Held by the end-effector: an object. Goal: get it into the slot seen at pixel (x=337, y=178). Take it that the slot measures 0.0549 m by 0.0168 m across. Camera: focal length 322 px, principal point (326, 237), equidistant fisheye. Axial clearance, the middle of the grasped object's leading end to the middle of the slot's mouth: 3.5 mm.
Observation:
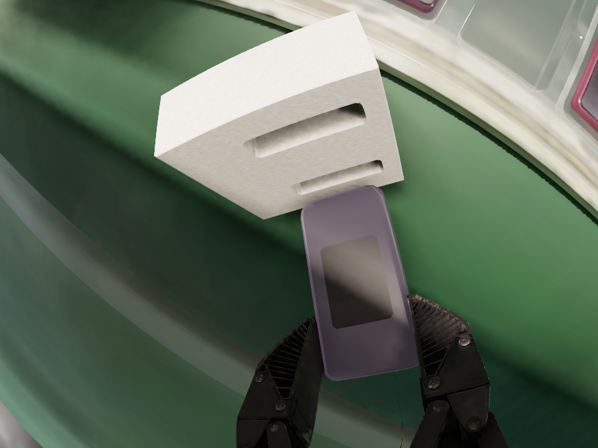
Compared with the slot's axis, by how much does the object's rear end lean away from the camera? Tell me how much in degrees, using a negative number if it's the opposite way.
-4
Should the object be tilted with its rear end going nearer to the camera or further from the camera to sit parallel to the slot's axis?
Further
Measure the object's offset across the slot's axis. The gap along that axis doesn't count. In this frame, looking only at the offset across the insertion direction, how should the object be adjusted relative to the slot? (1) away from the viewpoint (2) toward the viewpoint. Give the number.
2
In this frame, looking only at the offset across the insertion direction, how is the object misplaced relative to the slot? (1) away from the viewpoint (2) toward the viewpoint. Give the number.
1
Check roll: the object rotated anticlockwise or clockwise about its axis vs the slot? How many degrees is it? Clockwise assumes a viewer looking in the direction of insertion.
Clockwise, 1°
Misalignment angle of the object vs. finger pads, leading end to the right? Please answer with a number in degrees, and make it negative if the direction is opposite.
0
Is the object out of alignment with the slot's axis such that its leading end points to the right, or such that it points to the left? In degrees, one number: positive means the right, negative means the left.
0
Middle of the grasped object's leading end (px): (341, 196)
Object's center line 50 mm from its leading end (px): (356, 272)
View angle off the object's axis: 63°
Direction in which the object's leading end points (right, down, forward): [-0.16, -0.93, 0.34]
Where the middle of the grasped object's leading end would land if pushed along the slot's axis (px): (340, 191)
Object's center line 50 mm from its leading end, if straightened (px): (356, 273)
